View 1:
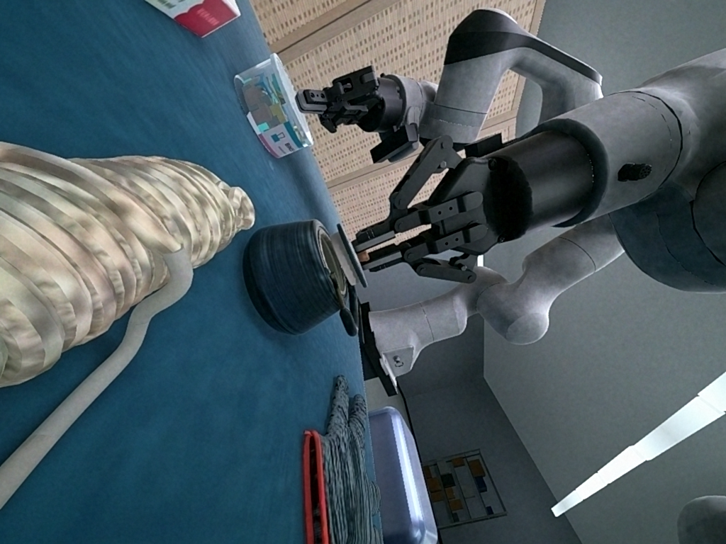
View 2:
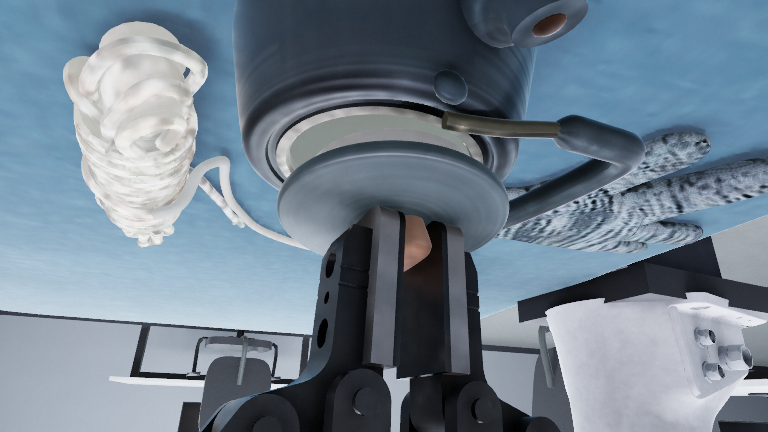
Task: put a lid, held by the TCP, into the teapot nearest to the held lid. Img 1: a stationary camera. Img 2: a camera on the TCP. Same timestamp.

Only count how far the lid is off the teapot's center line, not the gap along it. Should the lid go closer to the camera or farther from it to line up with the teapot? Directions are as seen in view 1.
Closer

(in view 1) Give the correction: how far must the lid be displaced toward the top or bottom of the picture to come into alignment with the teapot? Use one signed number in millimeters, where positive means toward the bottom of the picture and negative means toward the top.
-1 mm

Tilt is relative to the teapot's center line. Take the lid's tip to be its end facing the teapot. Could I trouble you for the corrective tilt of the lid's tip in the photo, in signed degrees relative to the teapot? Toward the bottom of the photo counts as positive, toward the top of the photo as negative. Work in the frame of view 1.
-4°

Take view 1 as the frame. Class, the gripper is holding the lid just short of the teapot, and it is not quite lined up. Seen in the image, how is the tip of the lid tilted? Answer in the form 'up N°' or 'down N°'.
down 4°

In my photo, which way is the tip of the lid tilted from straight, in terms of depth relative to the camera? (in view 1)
Toward the camera
